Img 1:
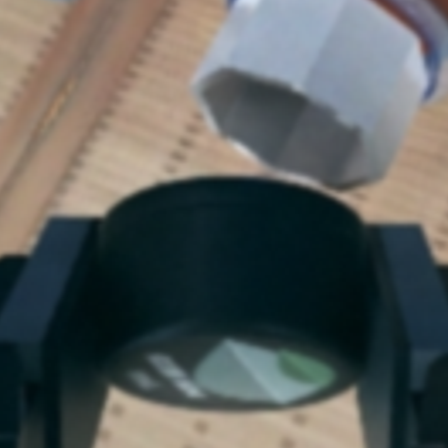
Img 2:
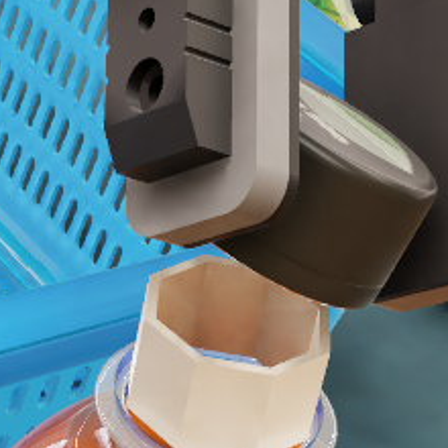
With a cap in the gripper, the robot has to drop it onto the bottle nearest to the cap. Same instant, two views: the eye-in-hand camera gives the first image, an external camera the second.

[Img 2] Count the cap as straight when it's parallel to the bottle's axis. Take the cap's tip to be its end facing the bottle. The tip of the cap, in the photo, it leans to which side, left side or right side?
left

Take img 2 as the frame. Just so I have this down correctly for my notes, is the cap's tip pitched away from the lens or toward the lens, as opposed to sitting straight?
Toward

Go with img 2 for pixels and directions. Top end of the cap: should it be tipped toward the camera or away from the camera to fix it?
toward

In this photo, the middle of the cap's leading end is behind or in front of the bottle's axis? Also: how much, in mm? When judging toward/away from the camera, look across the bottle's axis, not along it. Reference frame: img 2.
In front, 2.1 mm

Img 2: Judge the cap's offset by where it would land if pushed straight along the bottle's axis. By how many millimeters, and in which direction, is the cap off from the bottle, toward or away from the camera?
2.1 mm toward the camera

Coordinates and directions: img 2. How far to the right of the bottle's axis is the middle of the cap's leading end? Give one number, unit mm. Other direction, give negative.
0.7

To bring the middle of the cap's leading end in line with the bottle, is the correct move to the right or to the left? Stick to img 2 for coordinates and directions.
Left
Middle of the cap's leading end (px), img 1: (233, 233)
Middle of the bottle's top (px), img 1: (286, 133)
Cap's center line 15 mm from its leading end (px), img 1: (230, 359)
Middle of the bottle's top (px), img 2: (239, 313)
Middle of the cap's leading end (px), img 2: (263, 237)
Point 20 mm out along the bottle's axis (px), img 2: (270, 182)
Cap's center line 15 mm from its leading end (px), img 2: (327, 136)
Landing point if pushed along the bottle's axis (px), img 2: (243, 323)
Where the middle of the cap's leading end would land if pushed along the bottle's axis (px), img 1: (281, 139)

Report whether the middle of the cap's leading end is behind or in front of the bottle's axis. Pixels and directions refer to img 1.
Behind

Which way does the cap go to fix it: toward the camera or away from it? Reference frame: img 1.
Toward the camera, 2.2 mm.
